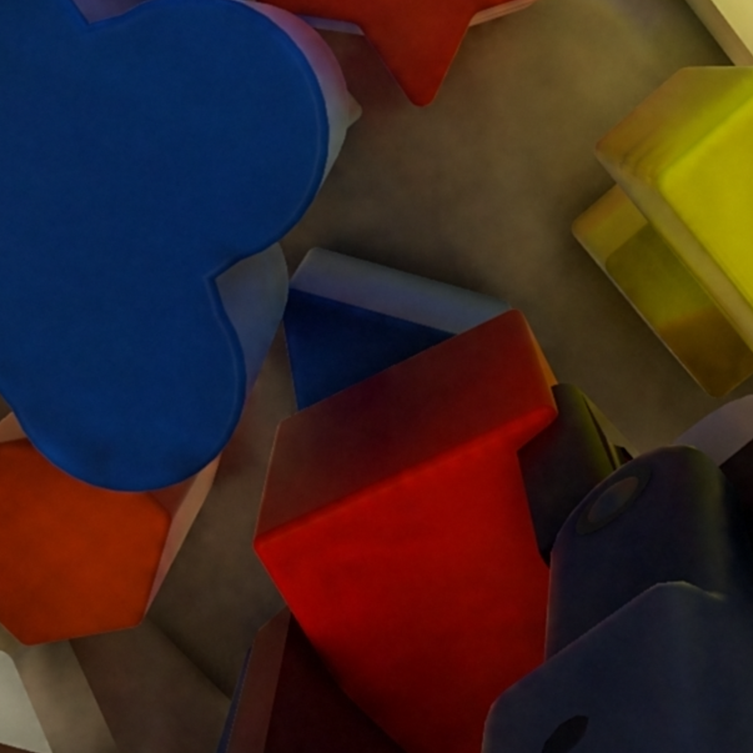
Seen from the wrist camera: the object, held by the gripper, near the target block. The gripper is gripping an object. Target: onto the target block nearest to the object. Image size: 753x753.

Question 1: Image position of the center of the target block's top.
(426, 449)
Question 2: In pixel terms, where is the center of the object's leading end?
(456, 481)
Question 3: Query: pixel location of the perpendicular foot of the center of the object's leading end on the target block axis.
(426, 481)
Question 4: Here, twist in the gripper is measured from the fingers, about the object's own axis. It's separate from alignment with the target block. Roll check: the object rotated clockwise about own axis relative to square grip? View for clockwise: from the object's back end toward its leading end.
yes
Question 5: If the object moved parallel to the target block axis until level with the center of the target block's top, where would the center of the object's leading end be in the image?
(454, 448)
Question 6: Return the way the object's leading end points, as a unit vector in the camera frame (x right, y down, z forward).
[0.02, -0.34, 0.94]
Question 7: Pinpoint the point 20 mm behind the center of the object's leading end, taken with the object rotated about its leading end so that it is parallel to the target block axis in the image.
(461, 541)
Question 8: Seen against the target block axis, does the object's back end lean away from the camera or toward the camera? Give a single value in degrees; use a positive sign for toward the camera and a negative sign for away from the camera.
-2
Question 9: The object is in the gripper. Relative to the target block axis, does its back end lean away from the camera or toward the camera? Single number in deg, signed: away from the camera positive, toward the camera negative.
2
